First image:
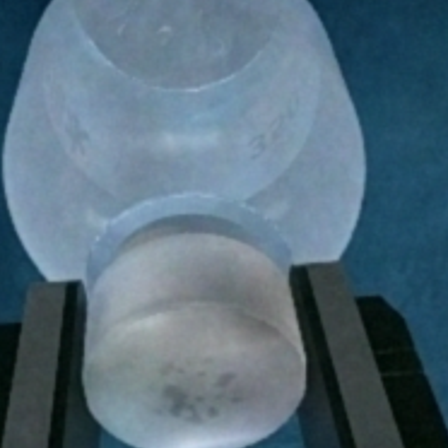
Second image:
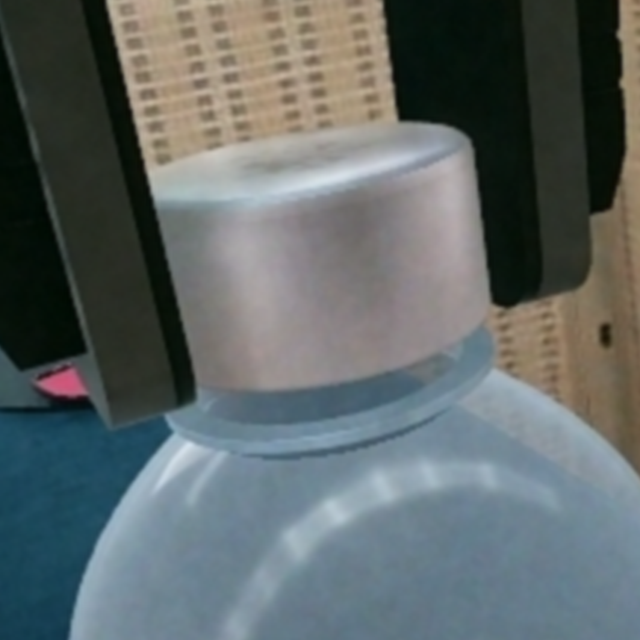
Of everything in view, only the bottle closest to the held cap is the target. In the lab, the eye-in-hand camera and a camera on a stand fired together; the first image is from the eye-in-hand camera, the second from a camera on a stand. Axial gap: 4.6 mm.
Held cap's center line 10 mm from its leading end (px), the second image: [304, 215]
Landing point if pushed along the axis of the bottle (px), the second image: [333, 370]
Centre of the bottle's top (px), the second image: [327, 363]
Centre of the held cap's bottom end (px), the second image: [323, 323]
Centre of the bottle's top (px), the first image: [191, 285]
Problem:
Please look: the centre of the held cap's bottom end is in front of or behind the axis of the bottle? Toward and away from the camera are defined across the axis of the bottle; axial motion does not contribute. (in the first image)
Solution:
Behind
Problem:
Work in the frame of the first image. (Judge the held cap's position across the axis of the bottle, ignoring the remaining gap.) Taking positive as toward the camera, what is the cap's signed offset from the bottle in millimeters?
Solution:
-2.0 mm
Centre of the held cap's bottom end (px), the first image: [191, 316]
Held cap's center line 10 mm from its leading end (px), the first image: [194, 365]
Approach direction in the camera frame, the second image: [0.17, 0.92, 0.36]
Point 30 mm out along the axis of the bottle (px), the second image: [259, 30]
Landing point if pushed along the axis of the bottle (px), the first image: [190, 295]
